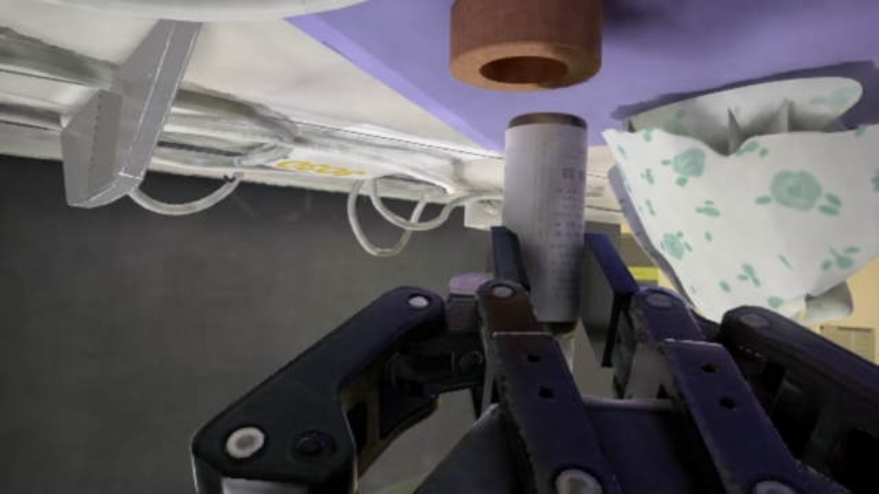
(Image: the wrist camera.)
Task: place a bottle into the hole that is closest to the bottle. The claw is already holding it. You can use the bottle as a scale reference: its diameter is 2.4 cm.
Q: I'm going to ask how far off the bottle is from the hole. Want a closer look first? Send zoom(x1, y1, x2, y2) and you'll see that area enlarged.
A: zoom(310, 20, 670, 380)
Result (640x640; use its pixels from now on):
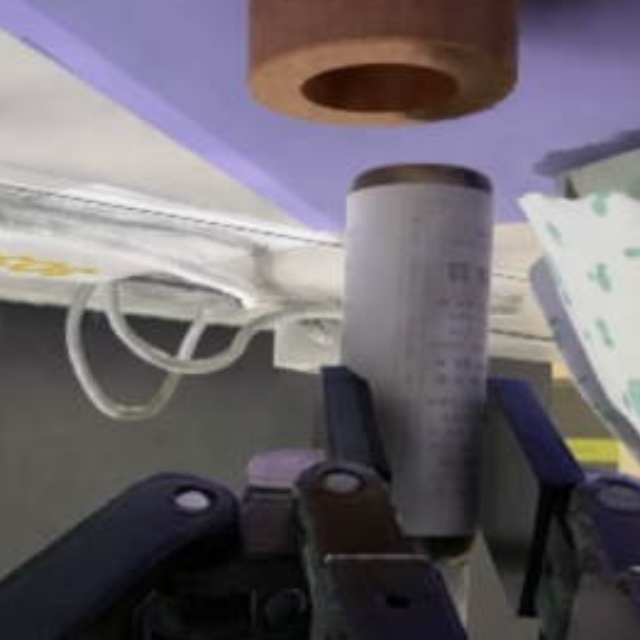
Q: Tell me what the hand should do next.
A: Move the bottle 7.2 mm to the left and 6.3 mm nearer to the camera. Then slide it straight in.
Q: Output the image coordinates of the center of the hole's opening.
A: (379, 89)
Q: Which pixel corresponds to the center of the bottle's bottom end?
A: (421, 177)
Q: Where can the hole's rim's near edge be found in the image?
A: (378, 62)
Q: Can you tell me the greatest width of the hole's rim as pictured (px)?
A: 159
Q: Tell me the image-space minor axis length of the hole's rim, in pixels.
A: 50
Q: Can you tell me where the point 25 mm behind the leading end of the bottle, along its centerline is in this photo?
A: (414, 328)
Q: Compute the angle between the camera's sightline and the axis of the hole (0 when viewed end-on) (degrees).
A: 72
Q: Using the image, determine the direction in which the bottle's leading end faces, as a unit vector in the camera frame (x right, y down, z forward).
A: [0.05, -1.00, 0.01]
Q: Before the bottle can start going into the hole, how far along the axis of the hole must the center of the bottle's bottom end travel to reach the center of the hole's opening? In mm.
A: 12.8 mm
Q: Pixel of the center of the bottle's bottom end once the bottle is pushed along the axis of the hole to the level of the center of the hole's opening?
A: (423, 100)
